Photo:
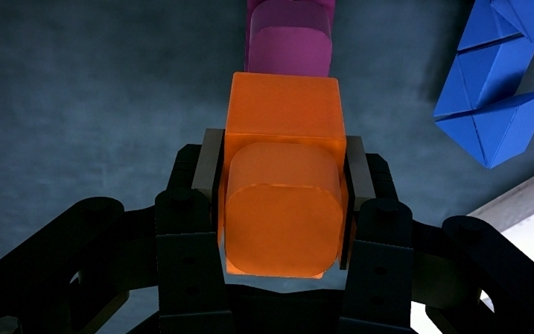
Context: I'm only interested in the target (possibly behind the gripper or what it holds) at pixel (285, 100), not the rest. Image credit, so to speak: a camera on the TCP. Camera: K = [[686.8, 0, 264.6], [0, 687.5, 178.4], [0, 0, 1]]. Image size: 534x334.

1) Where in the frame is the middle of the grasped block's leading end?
[279, 164]

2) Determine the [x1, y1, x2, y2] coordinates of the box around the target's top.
[242, 24, 336, 165]

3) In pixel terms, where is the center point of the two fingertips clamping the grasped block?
[281, 171]

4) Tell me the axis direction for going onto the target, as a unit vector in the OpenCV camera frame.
[0.00, -0.68, 0.74]

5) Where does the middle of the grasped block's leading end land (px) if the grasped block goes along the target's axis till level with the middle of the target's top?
[278, 97]

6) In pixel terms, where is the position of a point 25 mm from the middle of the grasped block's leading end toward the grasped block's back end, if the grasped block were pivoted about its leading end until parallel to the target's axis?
[280, 220]

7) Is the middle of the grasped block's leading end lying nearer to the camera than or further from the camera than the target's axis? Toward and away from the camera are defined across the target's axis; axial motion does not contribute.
Nearer

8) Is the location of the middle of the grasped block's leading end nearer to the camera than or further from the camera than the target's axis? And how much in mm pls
Nearer, 2 mm

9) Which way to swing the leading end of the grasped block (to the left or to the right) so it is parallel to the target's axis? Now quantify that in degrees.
Left, 1°

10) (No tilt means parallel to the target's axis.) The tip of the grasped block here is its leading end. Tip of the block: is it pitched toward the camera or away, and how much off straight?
Away, 9°

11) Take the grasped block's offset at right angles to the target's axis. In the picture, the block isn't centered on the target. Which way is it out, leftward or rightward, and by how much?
Leftward, 3 mm

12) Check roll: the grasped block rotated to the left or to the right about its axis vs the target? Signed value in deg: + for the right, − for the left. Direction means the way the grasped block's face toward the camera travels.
-1
